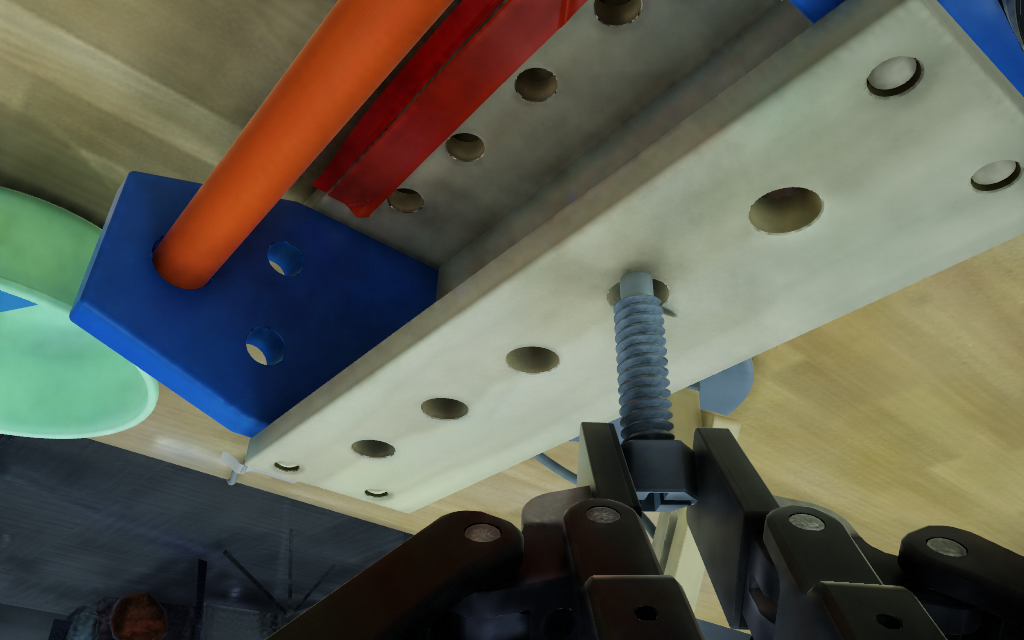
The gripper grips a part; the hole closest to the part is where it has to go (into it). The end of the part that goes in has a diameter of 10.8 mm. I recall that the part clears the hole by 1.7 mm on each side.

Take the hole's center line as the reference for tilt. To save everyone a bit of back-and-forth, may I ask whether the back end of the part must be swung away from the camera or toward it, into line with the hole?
Toward

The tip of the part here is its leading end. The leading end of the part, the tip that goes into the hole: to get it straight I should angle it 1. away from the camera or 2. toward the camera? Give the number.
1

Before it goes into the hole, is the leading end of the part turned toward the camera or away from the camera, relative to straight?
toward

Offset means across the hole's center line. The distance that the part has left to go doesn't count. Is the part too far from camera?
No

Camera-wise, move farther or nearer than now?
Farther
